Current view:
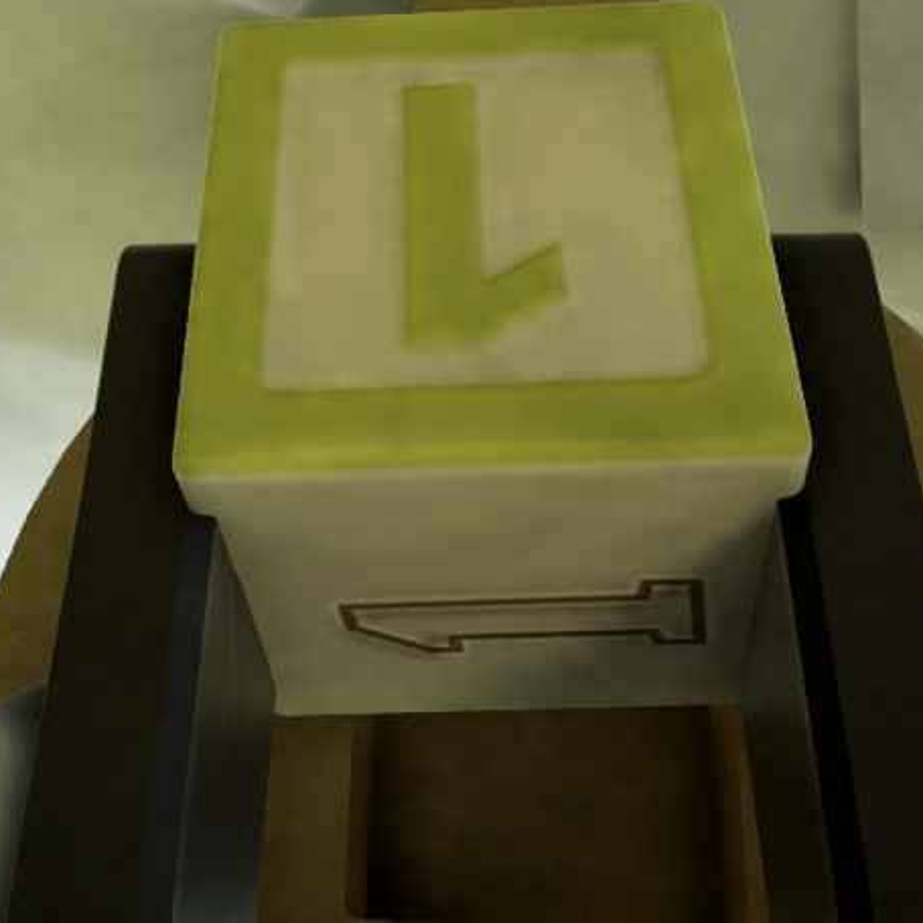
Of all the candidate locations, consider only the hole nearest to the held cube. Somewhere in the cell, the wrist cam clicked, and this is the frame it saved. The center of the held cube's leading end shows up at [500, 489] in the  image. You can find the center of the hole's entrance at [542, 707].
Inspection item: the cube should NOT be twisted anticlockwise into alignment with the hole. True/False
True

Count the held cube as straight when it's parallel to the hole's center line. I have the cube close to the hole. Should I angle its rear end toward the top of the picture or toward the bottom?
Bottom

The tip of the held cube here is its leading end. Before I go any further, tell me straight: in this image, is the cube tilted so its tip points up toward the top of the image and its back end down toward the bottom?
No

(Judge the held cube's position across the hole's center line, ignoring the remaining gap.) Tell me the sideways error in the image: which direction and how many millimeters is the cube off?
Left, 2.6 mm

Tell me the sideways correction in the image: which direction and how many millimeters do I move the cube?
Right, 2.6 mm

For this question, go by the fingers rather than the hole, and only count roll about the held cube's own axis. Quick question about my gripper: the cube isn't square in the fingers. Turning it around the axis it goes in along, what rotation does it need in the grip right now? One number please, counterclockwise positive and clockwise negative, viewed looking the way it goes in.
-2°

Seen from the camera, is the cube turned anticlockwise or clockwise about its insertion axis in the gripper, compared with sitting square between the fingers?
Anticlockwise

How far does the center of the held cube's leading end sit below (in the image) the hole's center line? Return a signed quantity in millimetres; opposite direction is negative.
-7.1
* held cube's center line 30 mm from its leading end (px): [488, 198]
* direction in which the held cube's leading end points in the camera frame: [0.07, 0.67, 0.74]
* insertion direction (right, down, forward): [0.07, 0.52, 0.85]
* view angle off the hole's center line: 11°
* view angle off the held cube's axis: 29°

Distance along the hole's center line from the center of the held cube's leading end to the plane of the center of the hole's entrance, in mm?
Hard to tell from nearly end-on: about 24 to 39 mm. A side view would help.
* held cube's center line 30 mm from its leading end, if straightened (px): [490, 294]
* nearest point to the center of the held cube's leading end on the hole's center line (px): [545, 597]
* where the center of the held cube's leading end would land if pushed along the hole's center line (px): [507, 621]
